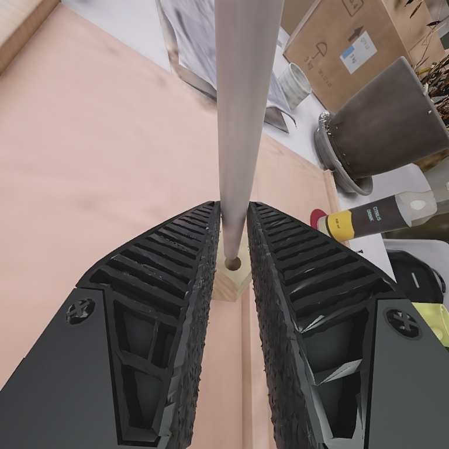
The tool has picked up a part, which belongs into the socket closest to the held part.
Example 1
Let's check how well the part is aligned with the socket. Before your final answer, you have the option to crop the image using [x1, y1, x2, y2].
[190, 210, 290, 310]
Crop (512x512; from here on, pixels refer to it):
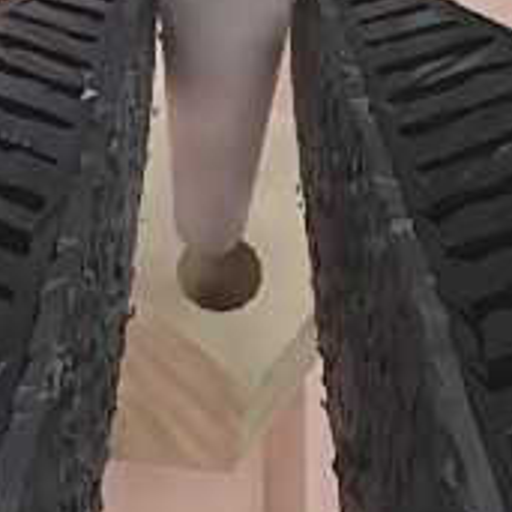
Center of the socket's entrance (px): x=219, y=271
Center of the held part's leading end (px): x=208, y=236
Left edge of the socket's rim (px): x=176, y=266
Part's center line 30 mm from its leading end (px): x=218, y=98
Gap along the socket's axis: 14 mm
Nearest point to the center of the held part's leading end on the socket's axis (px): x=224, y=225
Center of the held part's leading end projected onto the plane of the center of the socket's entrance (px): x=205, y=282
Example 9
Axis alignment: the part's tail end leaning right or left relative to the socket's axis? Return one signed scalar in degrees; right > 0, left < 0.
-0.3
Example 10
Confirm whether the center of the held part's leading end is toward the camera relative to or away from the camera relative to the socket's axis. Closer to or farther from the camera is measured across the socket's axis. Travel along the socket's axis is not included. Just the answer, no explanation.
Toward
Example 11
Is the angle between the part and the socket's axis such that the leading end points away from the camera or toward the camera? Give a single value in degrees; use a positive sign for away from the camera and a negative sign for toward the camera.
+0.4
